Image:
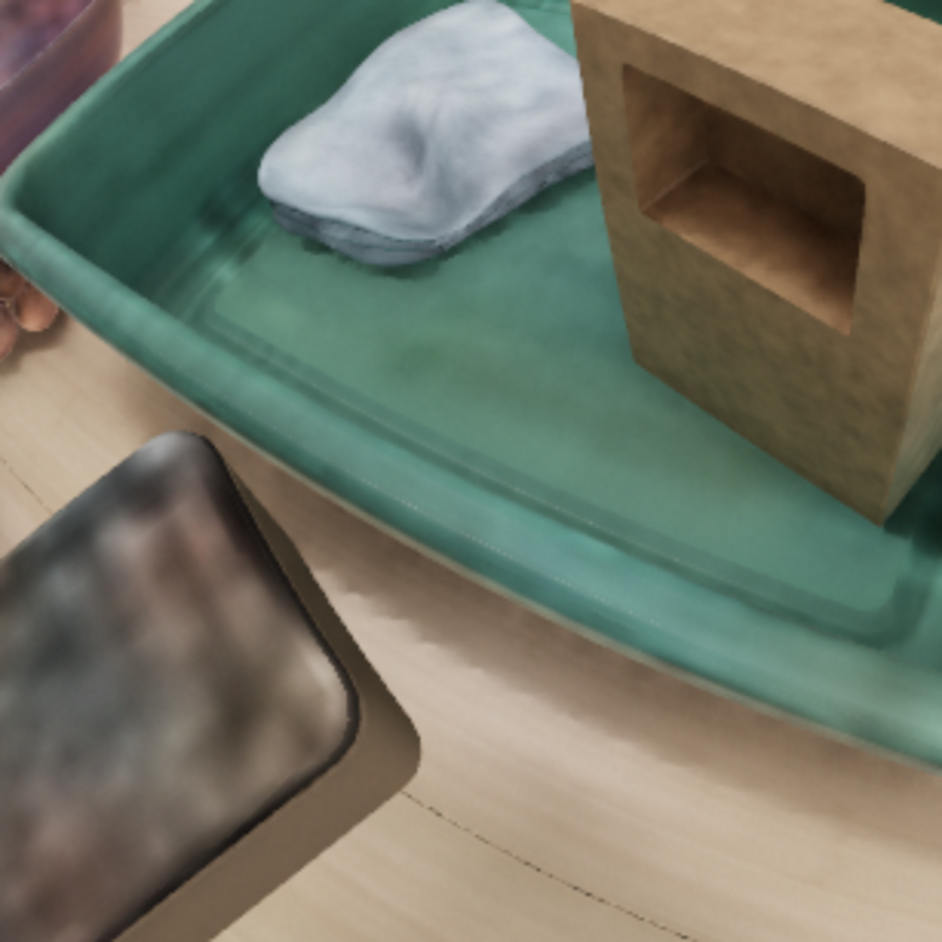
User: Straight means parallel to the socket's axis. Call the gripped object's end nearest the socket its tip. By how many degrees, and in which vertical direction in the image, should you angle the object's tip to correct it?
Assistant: 8.9° up
